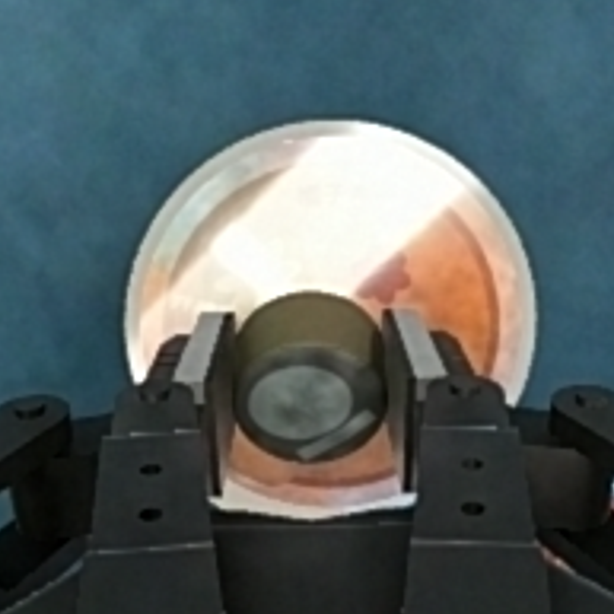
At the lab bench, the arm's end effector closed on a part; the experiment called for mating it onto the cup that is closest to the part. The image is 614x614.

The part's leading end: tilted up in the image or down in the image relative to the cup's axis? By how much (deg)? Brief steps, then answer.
Leading end at [309, 354]
10 mm back along its center line: [310, 384]
If it were straight, that would be at [310, 368]
The difference has a component of 17.0 px down in the image
At about 4.96 px/mm, that's 17.0 / 4.96 = 3.4 mm
Its tail end leans asin(3.4 / 10) = 20° that way, so its leading end points up in the image
So: up, 20 deg
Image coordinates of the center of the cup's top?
[329, 340]
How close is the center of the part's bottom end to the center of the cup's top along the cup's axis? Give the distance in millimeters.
Hard to tell when looking along the axis: about 7 to 25 mm. A side view would settle it.
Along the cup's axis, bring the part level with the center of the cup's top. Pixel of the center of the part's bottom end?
[308, 340]
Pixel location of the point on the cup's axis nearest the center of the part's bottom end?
[331, 354]
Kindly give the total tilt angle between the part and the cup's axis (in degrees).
20 deg
